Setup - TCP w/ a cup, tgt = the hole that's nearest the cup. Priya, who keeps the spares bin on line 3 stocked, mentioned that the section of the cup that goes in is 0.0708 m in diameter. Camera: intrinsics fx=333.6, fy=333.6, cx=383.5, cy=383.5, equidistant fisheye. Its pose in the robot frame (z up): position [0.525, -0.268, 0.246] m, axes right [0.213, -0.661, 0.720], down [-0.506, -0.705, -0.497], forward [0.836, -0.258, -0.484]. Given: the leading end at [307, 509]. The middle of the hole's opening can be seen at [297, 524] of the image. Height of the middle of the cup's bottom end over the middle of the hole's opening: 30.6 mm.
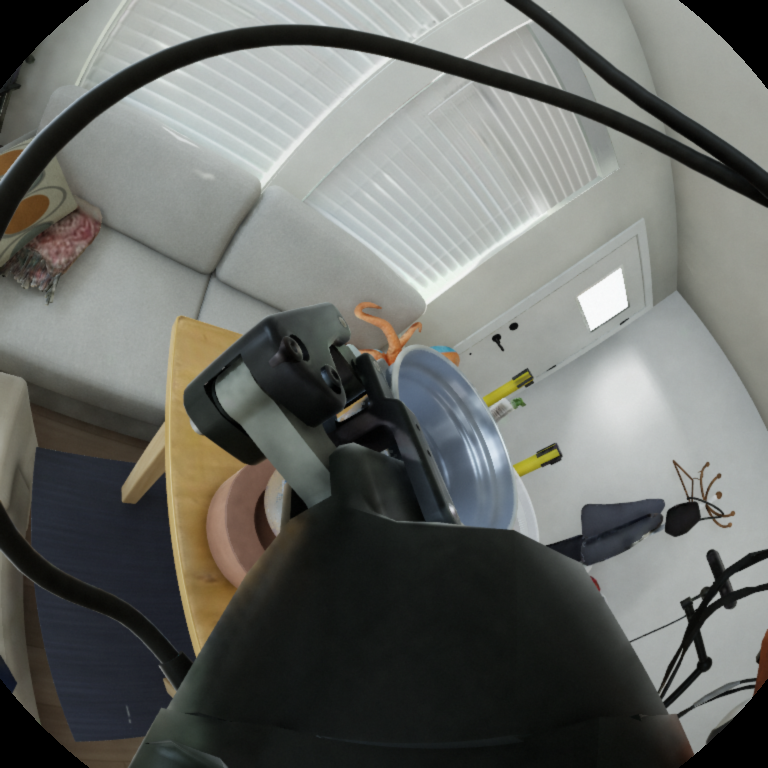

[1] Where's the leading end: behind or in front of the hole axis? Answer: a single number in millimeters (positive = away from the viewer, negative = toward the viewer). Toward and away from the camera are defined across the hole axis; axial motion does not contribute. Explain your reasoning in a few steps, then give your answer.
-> Leading end at [307, 509], hole at [297, 524]
Gap along the axis ≈ 30.6 mm
Pushed straight in, it lands at [283, 519]
Its miss has a component of 10.4 px toward the viewer
Scale that way ≈ 1.08 px/mm
Offset = 10.4 / 1.08 = 9.6 mm
Answer: -9.6
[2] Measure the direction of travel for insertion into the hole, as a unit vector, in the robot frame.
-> [0.00, 0.00, -1.00]
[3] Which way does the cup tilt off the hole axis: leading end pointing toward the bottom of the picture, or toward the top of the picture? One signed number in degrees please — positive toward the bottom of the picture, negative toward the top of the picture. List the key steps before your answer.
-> Leading end at [307, 509]
50 mm back along its center line: [357, 488]
If it were straight, that would be at [357, 486]
The difference has a component of 1.7 px toward the bottom of the picture
At about 1.77 px/mm, that's 1.7 / 1.77 = 1.0 mm
Its tail end leans asin(1.0 / 50) = 1° that way, so its leading end points toward the top of the picture
Answer: -1
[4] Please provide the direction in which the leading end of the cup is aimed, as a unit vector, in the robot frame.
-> [0.03, 0.00, -1.00]
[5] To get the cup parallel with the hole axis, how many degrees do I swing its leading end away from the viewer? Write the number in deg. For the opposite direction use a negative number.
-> -1
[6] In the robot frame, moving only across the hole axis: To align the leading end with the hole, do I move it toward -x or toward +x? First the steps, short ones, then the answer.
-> Move toward the bottom of the picture ≈ 7.6 mm, along [-0.57, -0.82, 0.00]
Move away from the viewer ≈ 9.6 mm, along [0.82, -0.57, 0.00]
x: 7.6 × -0.57 + 9.6 × 0.82 = 3.5 mm
Answer: +x
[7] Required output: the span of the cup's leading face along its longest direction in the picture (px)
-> 98 px
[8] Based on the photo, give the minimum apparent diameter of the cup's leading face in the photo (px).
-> 77 px
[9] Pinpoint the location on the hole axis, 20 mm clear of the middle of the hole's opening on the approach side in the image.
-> [312, 518]
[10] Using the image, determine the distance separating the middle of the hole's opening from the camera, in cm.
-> 25.7 cm
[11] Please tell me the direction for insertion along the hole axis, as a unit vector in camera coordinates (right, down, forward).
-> [-0.72, 0.50, 0.48]
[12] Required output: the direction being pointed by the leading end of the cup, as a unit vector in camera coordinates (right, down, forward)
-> [-0.72, 0.48, 0.51]
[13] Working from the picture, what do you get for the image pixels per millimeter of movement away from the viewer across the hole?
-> 1.1
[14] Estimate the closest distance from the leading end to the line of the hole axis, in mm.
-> 12.3 mm
